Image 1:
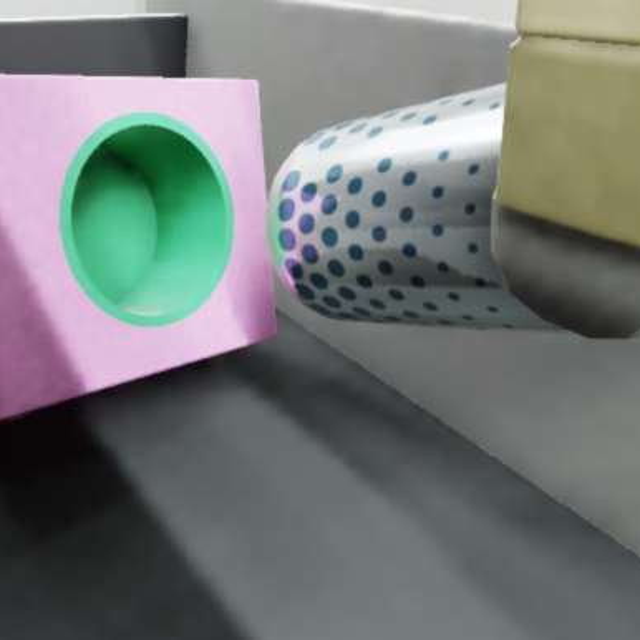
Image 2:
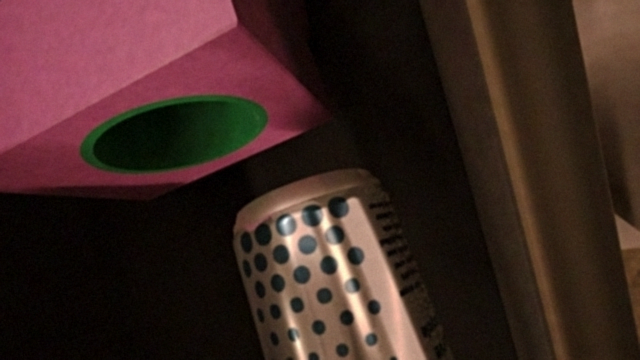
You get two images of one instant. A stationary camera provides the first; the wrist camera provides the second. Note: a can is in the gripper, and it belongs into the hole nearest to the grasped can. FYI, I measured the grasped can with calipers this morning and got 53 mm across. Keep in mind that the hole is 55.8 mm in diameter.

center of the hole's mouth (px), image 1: (155, 222)
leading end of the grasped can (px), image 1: (320, 226)
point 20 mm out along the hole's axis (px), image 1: (197, 218)
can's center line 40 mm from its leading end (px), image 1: (456, 215)
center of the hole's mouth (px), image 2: (183, 140)
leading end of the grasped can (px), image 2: (303, 194)
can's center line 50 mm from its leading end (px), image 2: (355, 346)
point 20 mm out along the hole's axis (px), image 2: (197, 192)
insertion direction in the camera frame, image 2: [-0.32, -0.93, 0.19]
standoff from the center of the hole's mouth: 33.1 mm
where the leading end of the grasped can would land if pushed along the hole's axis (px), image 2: (273, 106)
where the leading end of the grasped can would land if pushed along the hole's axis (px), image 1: (241, 230)
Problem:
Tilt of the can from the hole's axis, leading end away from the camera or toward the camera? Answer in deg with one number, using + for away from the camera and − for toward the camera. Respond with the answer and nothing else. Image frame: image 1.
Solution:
0
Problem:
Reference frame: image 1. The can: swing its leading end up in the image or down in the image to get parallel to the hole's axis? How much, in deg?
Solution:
up, 1 deg
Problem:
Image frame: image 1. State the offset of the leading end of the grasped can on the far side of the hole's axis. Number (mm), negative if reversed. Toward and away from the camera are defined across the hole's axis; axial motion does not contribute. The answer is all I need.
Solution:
34.4
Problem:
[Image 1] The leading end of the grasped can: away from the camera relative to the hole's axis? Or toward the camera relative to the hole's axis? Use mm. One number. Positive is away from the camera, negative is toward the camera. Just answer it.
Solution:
34.4
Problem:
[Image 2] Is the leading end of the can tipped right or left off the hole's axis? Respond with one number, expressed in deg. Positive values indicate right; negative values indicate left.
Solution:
0
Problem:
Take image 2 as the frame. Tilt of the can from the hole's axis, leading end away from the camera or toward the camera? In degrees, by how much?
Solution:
away, 1 deg
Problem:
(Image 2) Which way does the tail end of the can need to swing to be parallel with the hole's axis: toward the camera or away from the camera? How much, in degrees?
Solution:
away, 1 deg
